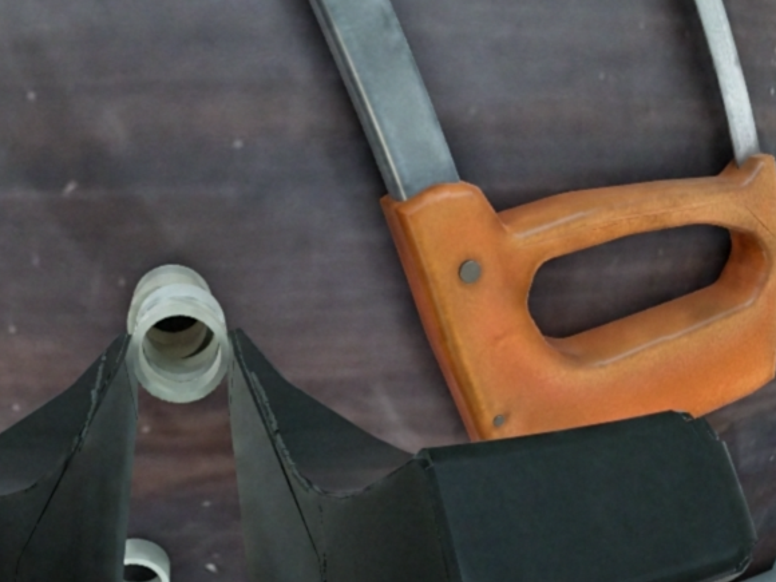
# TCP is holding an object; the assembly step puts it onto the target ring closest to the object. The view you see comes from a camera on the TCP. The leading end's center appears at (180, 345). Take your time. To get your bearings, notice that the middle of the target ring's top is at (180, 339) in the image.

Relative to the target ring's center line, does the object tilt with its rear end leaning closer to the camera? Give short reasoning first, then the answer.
If it were straight, the object would be seen about 21° from end-on
It's seen about 12° from end-on
Its rear end leans 21 - 12 = 9° closer to the camera, so its leading end points farther from the camera
Answer: yes
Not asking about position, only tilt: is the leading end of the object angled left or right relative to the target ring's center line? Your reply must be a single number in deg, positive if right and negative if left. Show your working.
Leading end at (180, 345)
10 mm back along its center line: (179, 355)
If it were straight, that would be at (180, 362)
The difference has a component of 1.0 px left
At about 4.79 px/mm, that's 1.0 / 4.79 = 0.2 mm
Its rear end leans asin(0.2 / 10) = 1° that way, so its leading end points right
Answer: 1
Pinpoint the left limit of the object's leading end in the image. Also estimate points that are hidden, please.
(133, 344)
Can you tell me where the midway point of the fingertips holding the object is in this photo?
(178, 325)
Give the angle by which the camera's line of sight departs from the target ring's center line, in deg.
21°
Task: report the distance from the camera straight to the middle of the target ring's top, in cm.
15.5 cm
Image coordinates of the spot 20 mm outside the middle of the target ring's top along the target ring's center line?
(180, 374)
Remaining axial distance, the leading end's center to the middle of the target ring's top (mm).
2.2 mm
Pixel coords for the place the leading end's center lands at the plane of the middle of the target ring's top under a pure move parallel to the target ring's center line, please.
(180, 341)
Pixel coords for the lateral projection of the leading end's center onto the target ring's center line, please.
(180, 342)
